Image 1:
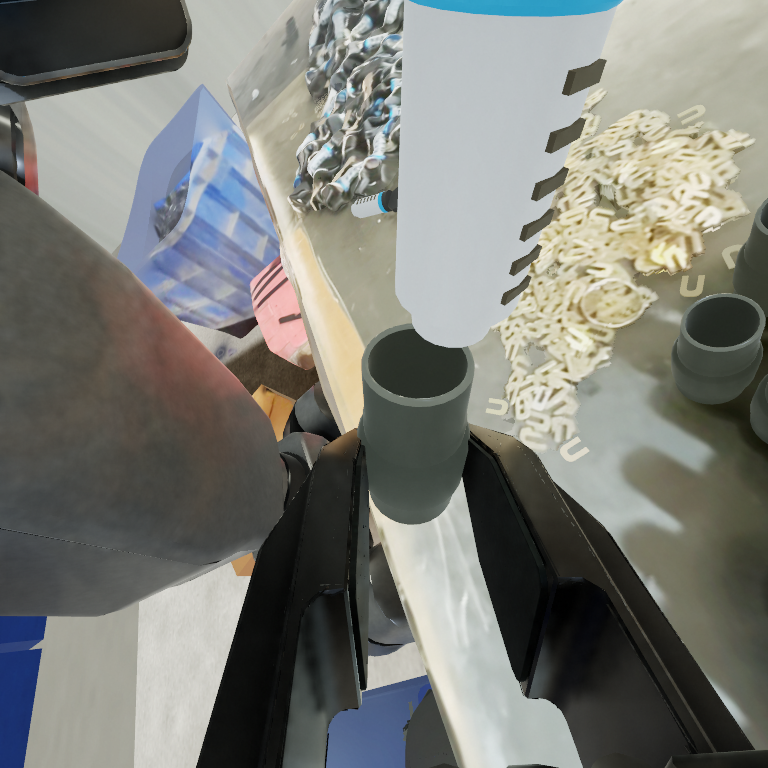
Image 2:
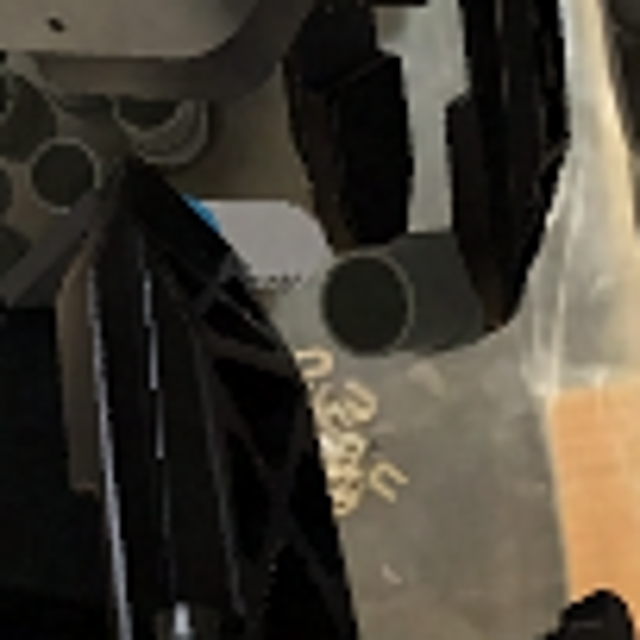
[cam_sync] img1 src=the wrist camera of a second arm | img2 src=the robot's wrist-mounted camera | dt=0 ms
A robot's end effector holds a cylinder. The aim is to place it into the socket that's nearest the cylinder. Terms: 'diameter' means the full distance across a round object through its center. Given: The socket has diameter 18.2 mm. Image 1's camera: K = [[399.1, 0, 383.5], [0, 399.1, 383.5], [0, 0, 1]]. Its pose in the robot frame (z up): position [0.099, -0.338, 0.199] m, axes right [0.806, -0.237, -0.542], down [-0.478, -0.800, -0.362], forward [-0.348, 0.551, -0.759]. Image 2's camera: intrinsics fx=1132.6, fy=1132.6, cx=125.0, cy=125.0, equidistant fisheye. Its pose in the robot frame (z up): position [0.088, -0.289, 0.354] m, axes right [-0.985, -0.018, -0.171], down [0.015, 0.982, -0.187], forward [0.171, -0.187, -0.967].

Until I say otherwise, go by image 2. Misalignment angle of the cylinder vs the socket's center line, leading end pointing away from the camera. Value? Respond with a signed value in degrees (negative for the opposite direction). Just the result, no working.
-1

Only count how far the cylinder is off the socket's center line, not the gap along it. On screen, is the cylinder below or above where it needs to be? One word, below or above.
above

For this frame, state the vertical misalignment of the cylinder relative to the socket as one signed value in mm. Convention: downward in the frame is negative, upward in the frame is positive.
+12 mm

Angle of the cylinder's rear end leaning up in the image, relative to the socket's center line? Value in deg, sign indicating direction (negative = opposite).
3

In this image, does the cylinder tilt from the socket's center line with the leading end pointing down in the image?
yes
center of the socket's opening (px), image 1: (417, 358)
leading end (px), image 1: (450, 320)
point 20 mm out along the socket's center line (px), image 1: (421, 261)
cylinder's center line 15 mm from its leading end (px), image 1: (470, 205)
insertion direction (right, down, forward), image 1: [0.03, 0.67, 0.74]
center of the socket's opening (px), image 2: (363, 304)
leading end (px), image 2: (301, 245)
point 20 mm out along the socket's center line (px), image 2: (303, 317)
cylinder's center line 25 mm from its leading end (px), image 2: (207, 248)
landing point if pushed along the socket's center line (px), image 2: (358, 238)
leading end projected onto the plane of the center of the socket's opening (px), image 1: (440, 410)

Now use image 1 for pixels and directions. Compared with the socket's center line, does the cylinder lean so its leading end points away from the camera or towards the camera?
away

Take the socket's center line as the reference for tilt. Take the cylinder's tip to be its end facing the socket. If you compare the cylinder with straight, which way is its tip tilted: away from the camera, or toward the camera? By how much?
Away from the camera, 2 degrees
